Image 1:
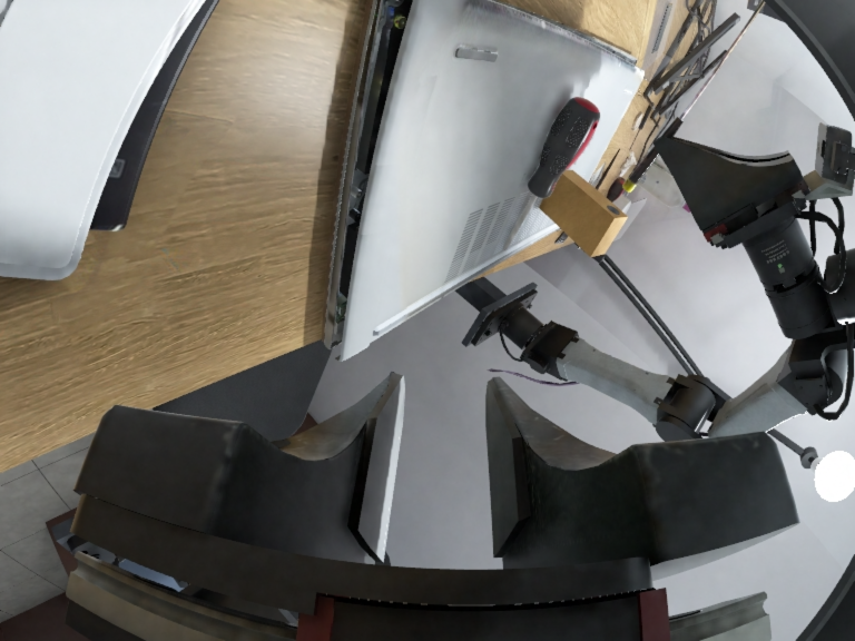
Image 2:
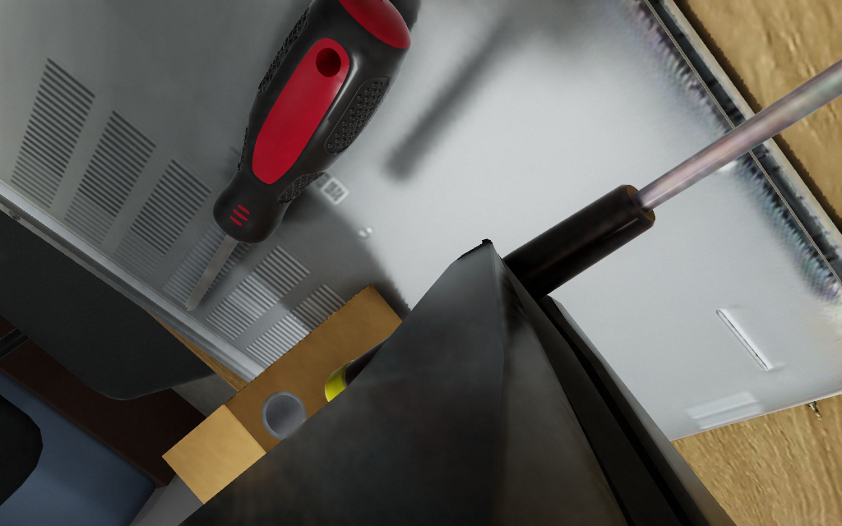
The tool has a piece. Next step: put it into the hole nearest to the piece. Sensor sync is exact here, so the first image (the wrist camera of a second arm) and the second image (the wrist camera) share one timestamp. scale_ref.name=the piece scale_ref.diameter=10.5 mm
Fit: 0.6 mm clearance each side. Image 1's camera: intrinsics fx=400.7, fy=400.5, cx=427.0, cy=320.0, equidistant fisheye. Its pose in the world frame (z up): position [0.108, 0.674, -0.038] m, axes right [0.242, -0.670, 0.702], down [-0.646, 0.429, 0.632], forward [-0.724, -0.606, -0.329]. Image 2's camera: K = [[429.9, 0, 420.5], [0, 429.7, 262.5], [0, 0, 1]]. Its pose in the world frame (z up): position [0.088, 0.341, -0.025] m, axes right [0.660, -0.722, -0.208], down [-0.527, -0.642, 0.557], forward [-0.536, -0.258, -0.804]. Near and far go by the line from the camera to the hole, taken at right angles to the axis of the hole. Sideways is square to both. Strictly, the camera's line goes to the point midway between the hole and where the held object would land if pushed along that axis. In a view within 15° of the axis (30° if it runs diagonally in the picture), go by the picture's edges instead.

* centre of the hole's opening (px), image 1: [613, 209]
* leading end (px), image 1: [626, 189]
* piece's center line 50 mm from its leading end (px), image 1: [657, 149]
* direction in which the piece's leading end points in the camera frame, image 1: [-0.30, 0.52, 0.80]
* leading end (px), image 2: [340, 391]
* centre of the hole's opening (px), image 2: [285, 414]
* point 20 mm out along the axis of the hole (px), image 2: [322, 389]
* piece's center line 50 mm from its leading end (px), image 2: [463, 314]
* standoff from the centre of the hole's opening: 24 mm
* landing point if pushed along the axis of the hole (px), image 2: [294, 421]
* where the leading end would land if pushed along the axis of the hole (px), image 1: [614, 209]

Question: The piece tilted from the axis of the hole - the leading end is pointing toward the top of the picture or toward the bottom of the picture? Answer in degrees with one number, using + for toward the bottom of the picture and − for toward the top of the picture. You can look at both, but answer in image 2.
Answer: 0

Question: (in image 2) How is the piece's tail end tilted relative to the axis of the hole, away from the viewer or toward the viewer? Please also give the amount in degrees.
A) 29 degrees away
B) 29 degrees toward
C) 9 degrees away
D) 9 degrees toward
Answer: D

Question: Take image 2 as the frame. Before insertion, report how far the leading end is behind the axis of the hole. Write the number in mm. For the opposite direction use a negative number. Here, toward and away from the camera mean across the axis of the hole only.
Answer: +2

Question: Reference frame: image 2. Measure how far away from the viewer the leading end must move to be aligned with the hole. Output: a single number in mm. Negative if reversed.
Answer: -2

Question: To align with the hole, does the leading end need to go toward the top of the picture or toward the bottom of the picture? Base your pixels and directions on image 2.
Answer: up

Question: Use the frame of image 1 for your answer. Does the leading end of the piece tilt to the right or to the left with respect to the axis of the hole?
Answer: left

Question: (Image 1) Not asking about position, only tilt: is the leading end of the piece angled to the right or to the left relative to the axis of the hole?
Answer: left

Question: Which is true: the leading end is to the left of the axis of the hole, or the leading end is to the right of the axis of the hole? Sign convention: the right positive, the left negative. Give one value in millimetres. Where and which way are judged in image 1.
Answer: 0
